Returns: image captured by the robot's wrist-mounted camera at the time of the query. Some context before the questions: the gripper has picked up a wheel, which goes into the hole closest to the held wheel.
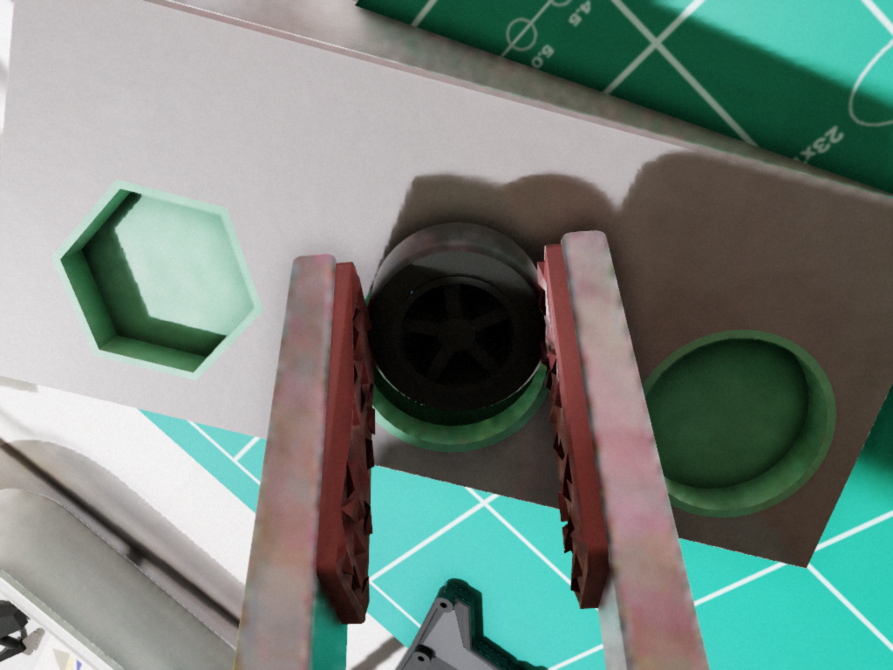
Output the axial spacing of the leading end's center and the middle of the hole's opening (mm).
3.0 mm
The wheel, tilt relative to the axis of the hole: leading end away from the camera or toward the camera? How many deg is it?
Toward, 6.8°
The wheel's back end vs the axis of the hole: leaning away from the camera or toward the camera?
Away
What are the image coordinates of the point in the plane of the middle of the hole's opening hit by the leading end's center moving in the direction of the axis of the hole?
(457, 296)
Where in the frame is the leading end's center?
(457, 302)
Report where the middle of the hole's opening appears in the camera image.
(451, 357)
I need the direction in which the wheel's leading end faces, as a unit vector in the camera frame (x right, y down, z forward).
[0.02, -0.42, 0.91]
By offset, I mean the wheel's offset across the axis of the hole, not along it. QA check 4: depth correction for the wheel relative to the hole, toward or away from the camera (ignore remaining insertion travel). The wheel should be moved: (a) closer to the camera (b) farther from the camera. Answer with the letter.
b
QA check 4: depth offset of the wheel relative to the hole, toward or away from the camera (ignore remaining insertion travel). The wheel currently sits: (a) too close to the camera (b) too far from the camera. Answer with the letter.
a
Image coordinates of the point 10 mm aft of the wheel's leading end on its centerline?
(457, 331)
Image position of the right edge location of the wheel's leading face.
(543, 304)
